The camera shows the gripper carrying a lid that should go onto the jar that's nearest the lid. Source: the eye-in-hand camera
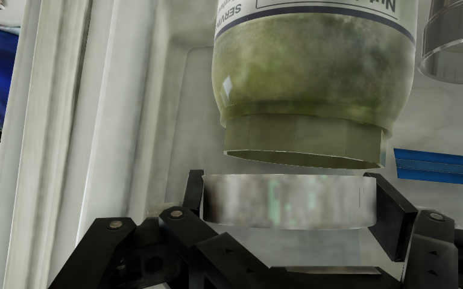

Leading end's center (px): [285, 177]
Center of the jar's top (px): [299, 161]
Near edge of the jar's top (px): [302, 154]
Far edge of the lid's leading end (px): [286, 179]
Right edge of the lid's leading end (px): [373, 178]
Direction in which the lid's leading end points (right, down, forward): [0.02, -0.99, 0.12]
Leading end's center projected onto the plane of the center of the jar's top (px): [286, 160]
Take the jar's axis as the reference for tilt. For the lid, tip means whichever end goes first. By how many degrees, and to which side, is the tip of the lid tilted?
5.1° to the left
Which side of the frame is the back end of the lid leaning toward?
Right
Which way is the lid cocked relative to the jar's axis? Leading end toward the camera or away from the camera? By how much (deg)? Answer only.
Away, 0.5°
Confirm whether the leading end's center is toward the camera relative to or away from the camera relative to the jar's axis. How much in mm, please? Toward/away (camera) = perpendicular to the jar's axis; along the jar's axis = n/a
Can't tell exactly from this view: somewhere between 2.0 mm toward and 22.0 mm away. A closer look or another angle would help.
